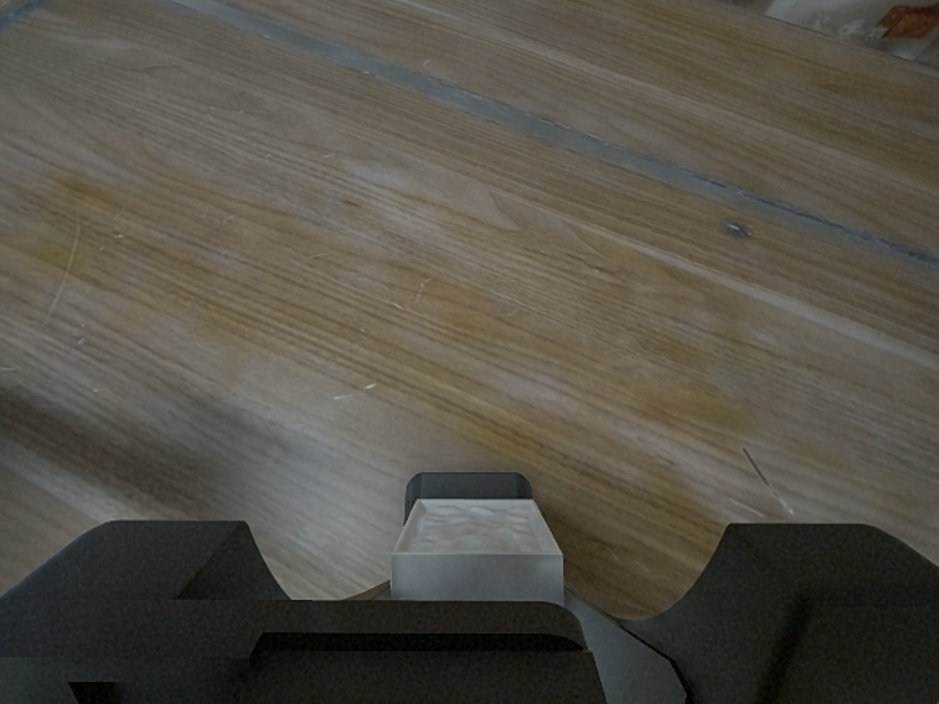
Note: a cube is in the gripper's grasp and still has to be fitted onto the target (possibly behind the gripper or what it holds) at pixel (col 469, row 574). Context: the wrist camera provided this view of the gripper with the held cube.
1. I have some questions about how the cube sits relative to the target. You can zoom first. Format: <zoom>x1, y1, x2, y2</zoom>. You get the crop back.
<zoom>280, 324, 660, 704</zoom>
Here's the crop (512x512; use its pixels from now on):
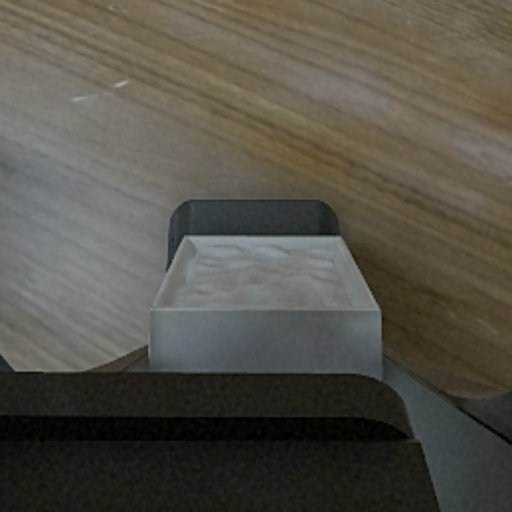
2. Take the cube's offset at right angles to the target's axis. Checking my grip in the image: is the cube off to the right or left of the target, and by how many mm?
Right, 2 mm
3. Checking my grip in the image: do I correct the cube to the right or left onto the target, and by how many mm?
Left, 2 mm
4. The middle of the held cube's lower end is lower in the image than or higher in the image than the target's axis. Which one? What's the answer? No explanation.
higher
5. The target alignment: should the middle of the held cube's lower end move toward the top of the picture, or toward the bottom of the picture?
down
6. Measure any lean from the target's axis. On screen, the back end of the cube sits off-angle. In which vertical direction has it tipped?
Down
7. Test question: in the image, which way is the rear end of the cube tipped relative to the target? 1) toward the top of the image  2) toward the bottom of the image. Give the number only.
2
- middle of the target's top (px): [255, 337]
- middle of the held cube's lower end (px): [262, 318]
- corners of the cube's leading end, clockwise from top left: [183, 235], [342, 235], [344, 403], [181, 403]
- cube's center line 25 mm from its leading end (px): [263, 362]
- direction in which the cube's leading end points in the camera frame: [0.00, 0.08, 1.00]
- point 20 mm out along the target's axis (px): [258, 350]
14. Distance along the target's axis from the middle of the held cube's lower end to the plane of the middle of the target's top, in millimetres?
Hard to tell when looking along the axis: probably 3 to 24 mm. A look from the side would help.
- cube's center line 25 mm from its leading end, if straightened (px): [268, 333]
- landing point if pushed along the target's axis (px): [260, 313]
